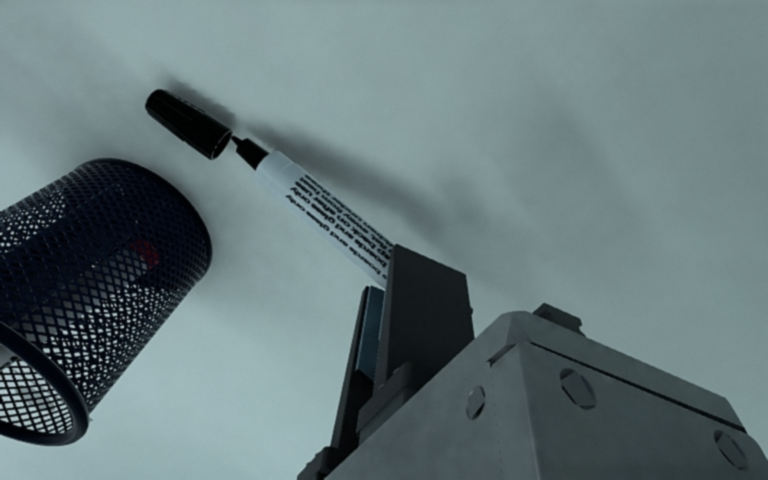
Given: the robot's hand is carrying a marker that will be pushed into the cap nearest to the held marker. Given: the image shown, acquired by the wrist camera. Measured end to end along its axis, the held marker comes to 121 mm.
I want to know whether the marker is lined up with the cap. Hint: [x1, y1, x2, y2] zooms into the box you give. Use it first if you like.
[190, 80, 290, 180]
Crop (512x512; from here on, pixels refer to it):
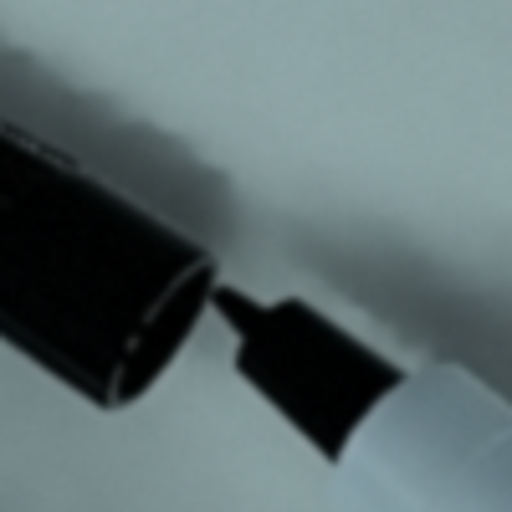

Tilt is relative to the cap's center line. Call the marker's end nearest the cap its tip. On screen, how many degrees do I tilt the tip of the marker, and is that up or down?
5°, down

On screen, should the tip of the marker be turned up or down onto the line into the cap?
down

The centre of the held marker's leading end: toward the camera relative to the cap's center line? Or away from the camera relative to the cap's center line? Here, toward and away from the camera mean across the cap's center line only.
Toward

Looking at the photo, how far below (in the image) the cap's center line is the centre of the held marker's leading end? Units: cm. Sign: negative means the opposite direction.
-0.53

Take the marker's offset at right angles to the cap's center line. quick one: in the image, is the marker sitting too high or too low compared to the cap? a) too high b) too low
a

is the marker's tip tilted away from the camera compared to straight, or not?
yes

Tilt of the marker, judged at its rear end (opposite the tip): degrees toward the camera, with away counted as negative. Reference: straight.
17°

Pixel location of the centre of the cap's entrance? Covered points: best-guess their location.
(164, 334)

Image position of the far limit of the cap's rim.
(180, 343)

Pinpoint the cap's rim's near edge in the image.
(146, 323)

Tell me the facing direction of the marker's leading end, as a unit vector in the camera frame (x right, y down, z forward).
[-0.77, -0.63, 0.12]

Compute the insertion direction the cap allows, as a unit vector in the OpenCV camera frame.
[-0.82, -0.55, -0.18]

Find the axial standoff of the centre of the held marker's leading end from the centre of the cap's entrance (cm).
0.28 cm
